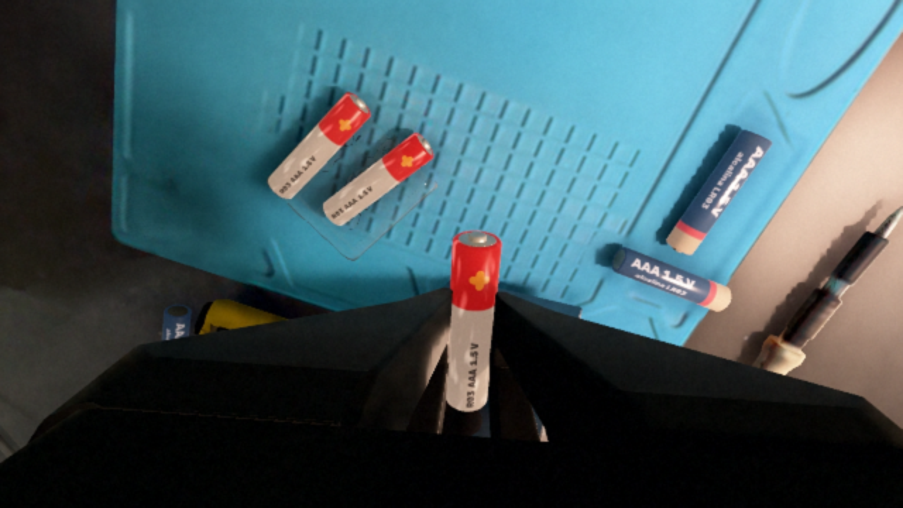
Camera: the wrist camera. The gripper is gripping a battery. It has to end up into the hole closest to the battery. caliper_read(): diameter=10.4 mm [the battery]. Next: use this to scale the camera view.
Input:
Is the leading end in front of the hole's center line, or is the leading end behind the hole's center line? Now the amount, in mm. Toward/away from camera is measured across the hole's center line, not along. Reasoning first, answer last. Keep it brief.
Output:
Leading end at [466, 398], hole at [458, 419]
Gap along the axis ≈ 2.6 mm
Pushed straight in, it lands at [465, 406]
Its miss has a component of 13.7 px away from the viewer
Scale that way ≈ 2.96 px/mm
Offset = 13.7 / 2.96 = 4.6 mm
=> behind, 4.6 mm
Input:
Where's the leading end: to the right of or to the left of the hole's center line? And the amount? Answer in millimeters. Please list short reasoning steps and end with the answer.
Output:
Leading end at [466, 398], hole at [458, 419]
Gap along the axis ≈ 2.6 mm
Pushed straight in, it lands at [465, 406]
Its miss has a component of 6.7 px to the right
Scale that way ≈ 4.05 px/mm
Offset = 6.7 / 4.05 = 1.7 mm
=> right, 1.7 mm
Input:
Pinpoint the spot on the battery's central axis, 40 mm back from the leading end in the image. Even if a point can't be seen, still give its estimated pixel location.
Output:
[476, 251]
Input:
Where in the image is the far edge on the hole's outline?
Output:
[459, 402]
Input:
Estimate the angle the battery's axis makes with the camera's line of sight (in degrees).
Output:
48°
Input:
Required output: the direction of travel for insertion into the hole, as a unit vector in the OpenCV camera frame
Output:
[-0.04, 0.91, 0.41]
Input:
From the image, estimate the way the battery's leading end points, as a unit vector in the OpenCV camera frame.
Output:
[-0.04, 0.91, 0.41]
